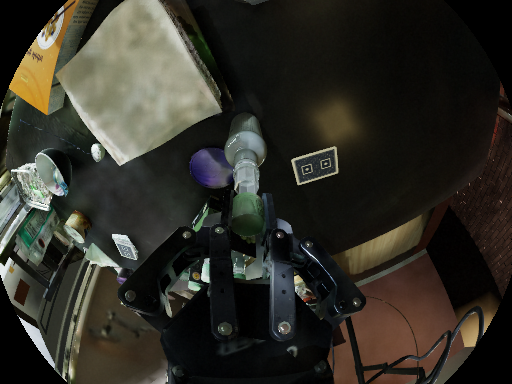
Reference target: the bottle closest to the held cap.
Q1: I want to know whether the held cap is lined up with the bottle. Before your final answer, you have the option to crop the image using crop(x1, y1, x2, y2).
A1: crop(190, 130, 290, 230)
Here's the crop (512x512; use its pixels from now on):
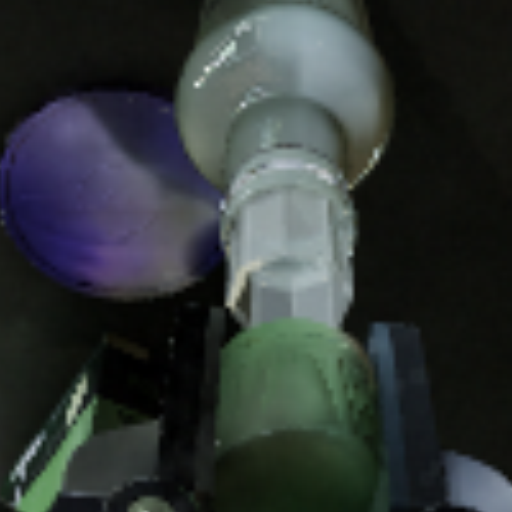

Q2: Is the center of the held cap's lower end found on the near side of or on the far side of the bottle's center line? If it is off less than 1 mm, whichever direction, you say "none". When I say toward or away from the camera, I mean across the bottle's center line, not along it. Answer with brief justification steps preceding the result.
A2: Leading end at (292, 380), bottle at (290, 299)
Gap along the axis ≈ 15.3 mm
Pushed straight on, it lands at (290, 317)
Its miss has a component of 17.9 px to the far side
Scale that way ≈ 4.72 px/mm
Offset = 17.9 / 4.72 = 3.8 mm
So: far side
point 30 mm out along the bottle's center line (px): (294, 433)
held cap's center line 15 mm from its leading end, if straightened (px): (295, 453)
